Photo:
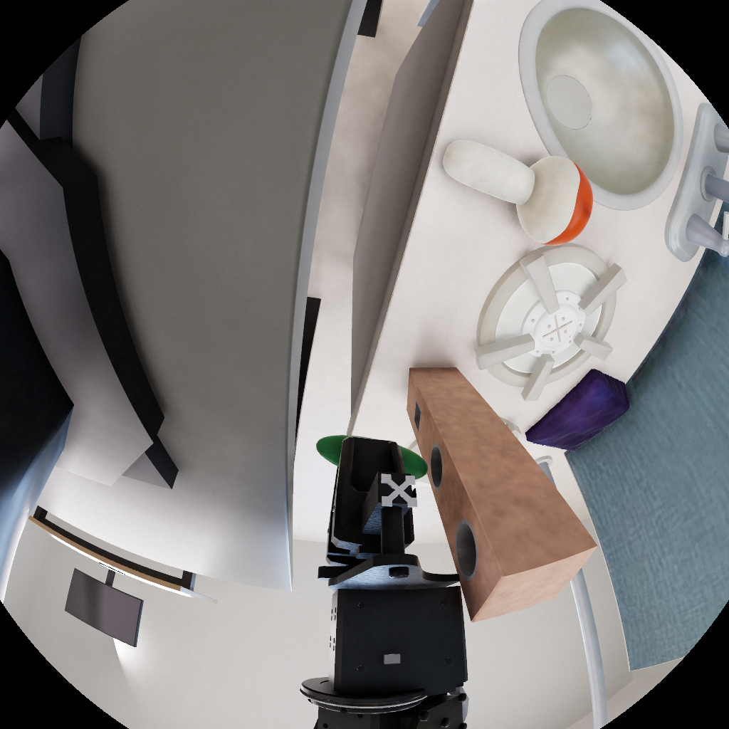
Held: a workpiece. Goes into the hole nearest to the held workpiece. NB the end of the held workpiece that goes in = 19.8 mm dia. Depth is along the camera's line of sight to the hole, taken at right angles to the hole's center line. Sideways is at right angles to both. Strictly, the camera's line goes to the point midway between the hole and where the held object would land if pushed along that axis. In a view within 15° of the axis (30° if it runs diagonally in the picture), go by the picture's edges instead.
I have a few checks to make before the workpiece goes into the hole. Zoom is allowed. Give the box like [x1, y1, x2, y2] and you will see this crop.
[280, 380, 490, 590]
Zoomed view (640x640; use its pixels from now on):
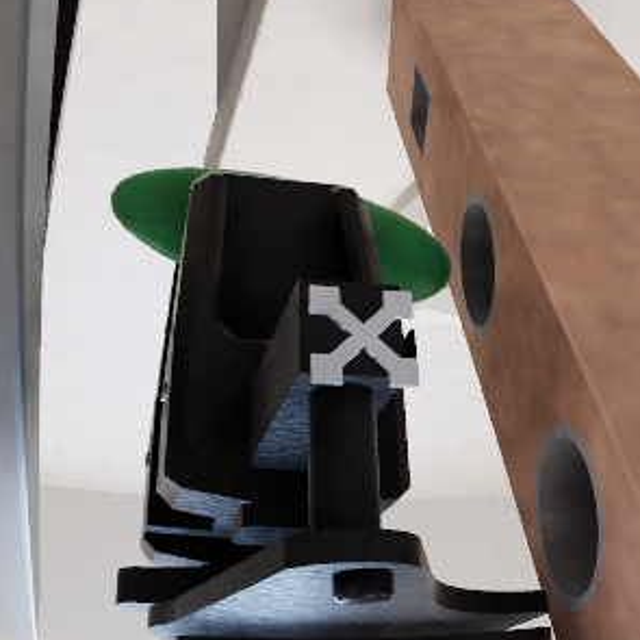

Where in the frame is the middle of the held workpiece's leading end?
(451, 274)

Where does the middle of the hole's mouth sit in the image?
(476, 263)

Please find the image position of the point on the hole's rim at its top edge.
(473, 199)

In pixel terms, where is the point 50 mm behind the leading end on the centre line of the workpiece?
(157, 206)

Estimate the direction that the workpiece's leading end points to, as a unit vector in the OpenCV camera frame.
[0.97, 0.25, 0.00]

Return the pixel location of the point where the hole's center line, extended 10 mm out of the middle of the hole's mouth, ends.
(418, 267)

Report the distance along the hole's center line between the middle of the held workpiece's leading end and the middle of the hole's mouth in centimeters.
0.45 cm

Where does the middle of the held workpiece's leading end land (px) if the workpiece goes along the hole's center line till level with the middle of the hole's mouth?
(476, 272)

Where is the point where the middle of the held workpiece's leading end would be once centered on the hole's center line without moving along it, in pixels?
(450, 265)

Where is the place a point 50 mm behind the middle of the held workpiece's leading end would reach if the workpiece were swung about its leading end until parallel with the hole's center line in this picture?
(148, 282)

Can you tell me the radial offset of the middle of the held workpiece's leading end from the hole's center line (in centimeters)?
0.16 cm
